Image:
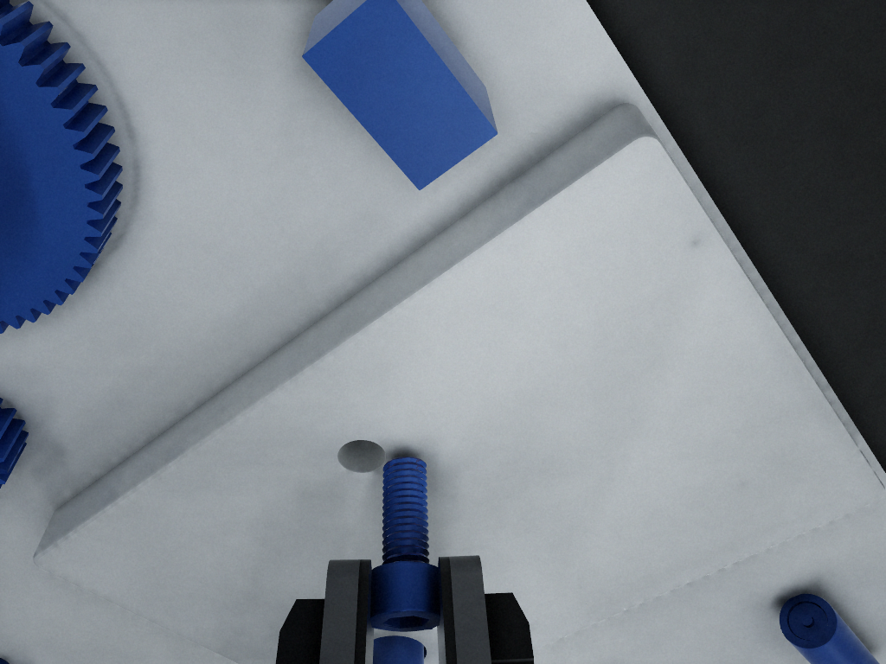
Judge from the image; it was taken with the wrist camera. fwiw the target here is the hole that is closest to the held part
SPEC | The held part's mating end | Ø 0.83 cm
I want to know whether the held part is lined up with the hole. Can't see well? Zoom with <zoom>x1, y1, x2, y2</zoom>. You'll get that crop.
<zoom>280, 390, 550, 660</zoom>
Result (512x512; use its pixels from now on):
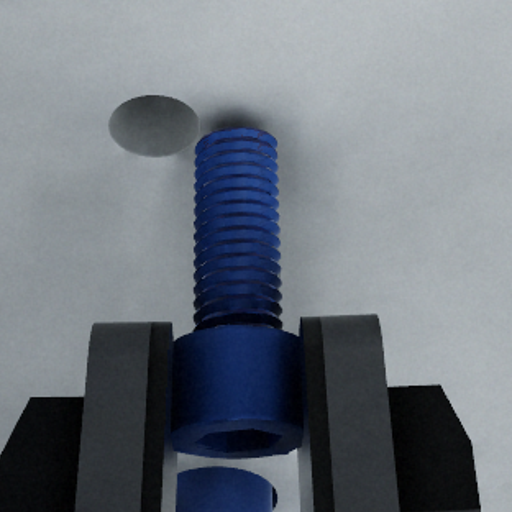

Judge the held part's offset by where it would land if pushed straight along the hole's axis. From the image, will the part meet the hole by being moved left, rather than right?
Yes

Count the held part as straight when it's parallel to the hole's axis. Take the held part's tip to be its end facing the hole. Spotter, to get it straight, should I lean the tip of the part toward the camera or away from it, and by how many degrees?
Away from the camera, 16°

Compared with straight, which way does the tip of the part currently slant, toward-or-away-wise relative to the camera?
Toward the camera

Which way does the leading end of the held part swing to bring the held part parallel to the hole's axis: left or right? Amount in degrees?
0 degrees

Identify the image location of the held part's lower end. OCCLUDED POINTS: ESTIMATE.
[236, 142]

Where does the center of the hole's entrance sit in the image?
[154, 127]

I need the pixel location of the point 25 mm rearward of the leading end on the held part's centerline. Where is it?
[235, 398]

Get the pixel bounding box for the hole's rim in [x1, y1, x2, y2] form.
[109, 96, 198, 157]

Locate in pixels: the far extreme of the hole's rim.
[154, 157]

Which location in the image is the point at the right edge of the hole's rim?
[199, 128]

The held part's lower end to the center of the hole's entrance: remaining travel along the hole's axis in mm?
2.3 mm

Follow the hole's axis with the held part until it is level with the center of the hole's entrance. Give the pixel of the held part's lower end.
[236, 125]
